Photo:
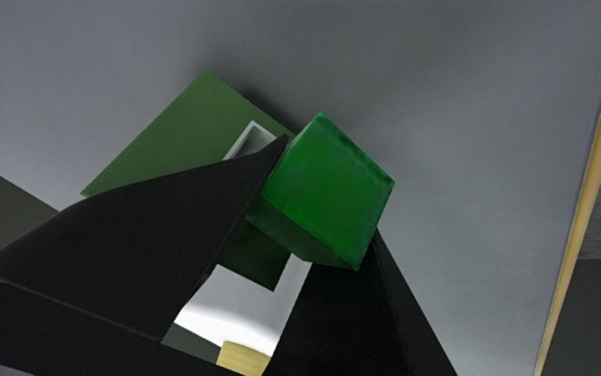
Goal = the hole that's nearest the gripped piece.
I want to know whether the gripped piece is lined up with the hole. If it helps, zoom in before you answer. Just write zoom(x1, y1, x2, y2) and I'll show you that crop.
zoom(190, 46, 520, 376)
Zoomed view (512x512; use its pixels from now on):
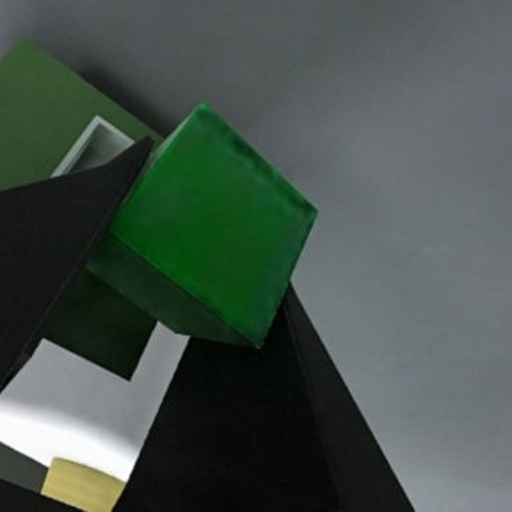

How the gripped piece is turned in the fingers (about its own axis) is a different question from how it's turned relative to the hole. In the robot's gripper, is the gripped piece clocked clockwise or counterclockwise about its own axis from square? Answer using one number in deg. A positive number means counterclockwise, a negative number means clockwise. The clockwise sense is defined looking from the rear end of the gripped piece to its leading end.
-6

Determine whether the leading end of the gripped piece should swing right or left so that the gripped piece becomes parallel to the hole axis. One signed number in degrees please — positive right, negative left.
1

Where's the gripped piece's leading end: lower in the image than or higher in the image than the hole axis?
Lower

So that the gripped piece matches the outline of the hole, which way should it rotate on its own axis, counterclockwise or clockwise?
Counterclockwise

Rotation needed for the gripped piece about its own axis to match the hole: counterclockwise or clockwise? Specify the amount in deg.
6° counterclockwise

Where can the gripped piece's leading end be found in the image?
(158, 246)

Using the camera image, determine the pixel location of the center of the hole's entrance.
(122, 201)

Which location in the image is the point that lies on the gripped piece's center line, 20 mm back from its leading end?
(188, 234)

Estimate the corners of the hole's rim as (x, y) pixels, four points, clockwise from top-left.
(99, 122), (194, 190), (147, 284), (31, 215)

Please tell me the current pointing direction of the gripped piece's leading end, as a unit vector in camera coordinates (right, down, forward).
[-0.43, 0.21, 0.88]

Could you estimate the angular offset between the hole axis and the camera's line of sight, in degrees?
24

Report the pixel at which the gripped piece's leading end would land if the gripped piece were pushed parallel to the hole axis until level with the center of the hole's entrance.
(153, 248)

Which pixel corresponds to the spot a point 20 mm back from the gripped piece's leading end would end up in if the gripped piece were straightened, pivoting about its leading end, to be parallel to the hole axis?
(187, 233)
